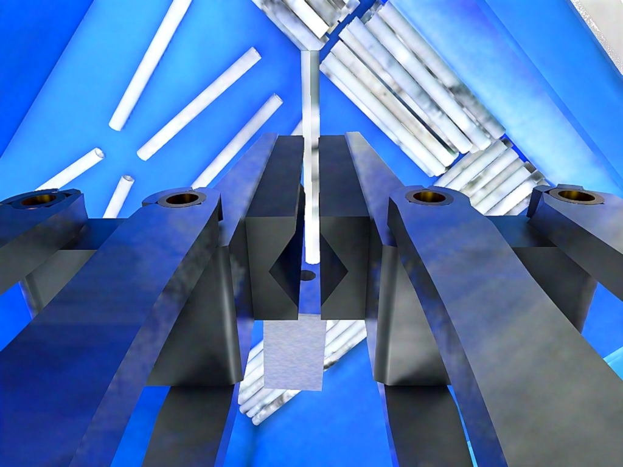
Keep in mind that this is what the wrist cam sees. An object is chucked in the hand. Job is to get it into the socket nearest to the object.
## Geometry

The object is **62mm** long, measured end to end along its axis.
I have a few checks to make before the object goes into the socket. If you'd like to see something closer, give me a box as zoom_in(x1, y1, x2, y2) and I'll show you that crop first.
zoom_in(220, 190, 360, 330)
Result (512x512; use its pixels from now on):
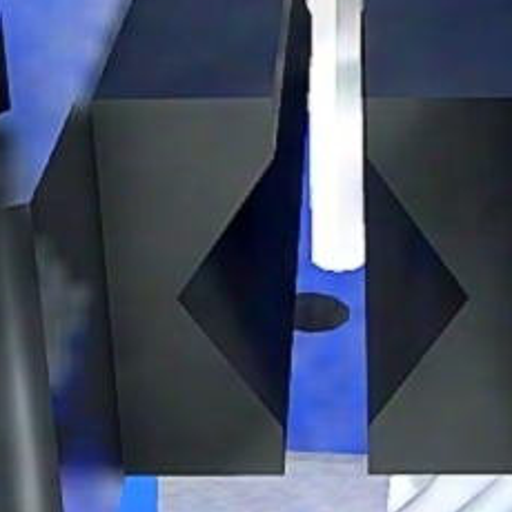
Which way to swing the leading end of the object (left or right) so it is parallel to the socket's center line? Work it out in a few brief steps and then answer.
Leading end at (339, 257)
20 mm back along its center line: (335, 46)
If it were straight, that would be at (350, 47)
The difference has a component of 14.7 px left
At about 12.09 px/mm, that's 14.7 / 12.09 = 1.2 mm
Its tail end leans asin(1.2 / 20) = 3° that way, so its leading end points right
Final answer: left
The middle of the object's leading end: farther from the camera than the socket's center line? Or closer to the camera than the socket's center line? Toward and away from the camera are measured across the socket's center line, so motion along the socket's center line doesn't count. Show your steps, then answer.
Leading end at (339, 257), socket at (310, 312)
Gap along the axis ≈ 7.3 mm
Pushed straight in, it lands at (336, 326)
Its miss has a component of 13.6 px closer to the camera
Scale that way ≈ 5.82 px/mm
Offset = 13.6 / 5.82 = 2.3 mm
Final answer: closer
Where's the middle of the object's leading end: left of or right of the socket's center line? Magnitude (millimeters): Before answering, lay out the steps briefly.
Leading end at (339, 257), socket at (310, 312)
Gap along the axis ≈ 7.3 mm
Pushed straight in, it lands at (336, 326)
Its miss has a component of 25.9 px right
Scale that way ≈ 10.96 px/mm
Offset = 25.9 / 10.96 = 2.4 mm
Final answer: 2.4 mm right
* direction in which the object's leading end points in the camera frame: [0.02, 0.90, 0.43]
